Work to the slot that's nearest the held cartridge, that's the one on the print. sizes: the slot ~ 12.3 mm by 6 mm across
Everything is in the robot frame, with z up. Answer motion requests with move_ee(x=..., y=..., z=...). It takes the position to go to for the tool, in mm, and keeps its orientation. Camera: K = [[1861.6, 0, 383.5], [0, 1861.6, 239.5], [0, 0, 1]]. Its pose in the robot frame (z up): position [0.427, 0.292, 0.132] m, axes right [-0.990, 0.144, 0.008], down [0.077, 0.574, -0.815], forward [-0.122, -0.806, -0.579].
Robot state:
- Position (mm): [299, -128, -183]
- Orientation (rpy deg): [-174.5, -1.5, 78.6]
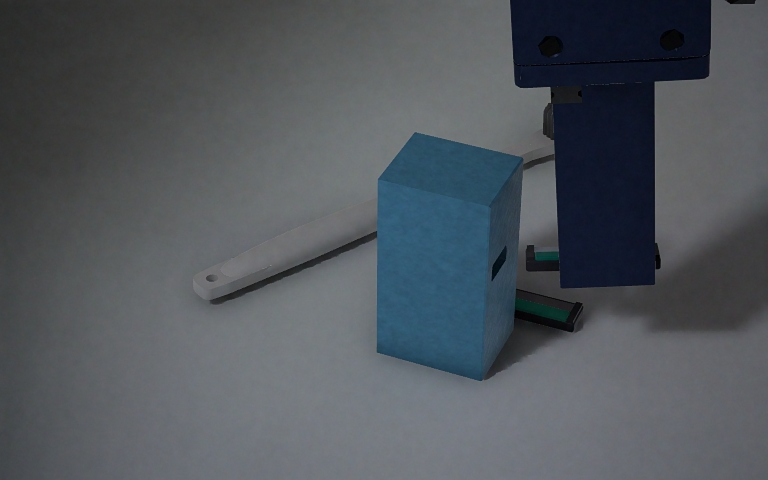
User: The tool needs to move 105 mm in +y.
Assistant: move_ee(x=299, y=-23, z=-183)
